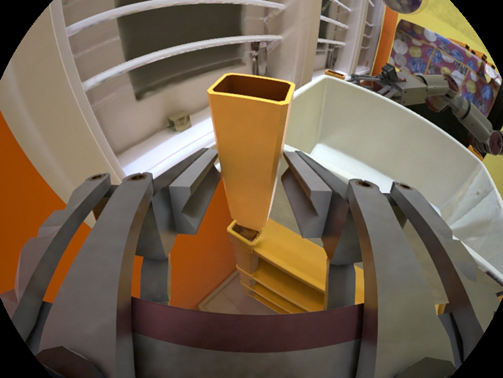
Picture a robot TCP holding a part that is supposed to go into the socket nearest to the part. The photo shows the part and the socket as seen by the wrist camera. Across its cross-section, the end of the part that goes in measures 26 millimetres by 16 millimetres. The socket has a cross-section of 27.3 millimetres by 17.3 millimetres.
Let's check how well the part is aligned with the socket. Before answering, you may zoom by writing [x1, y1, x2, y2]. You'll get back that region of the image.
[170, 120, 330, 280]
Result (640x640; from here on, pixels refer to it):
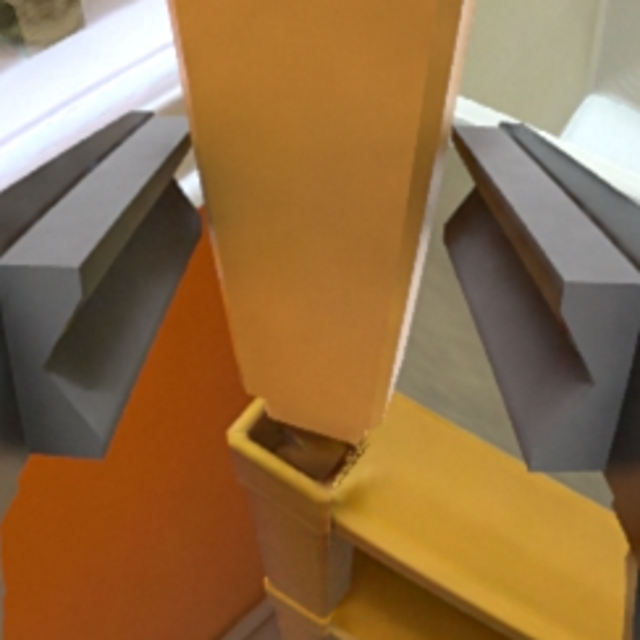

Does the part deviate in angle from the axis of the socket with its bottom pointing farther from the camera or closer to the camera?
farther

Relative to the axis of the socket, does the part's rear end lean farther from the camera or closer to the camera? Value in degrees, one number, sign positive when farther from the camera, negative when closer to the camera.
-7

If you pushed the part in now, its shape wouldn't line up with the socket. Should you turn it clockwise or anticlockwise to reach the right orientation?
Turn it clockwise.

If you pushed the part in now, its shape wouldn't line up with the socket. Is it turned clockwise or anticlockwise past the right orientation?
It's turned anticlockwise past it.

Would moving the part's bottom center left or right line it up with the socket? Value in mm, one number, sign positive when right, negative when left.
-6.8

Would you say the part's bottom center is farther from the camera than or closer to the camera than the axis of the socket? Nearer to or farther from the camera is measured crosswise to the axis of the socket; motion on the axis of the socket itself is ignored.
closer

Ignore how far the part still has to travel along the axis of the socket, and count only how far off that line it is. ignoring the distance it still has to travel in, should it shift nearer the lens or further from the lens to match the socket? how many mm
further from the lens, 4.4 mm
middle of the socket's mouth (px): (297, 438)
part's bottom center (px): (322, 403)
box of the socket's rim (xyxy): [242, 394, 353, 485]
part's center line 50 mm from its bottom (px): (323, 304)
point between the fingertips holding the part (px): (324, 176)
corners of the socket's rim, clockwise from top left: (277, 394), (353, 441), (319, 485), (242, 436)
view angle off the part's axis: 23°
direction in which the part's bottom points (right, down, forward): [-0.01, 0.53, 0.85]
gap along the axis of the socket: 28.3 mm
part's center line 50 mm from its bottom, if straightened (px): (322, 278)
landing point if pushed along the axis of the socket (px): (322, 451)
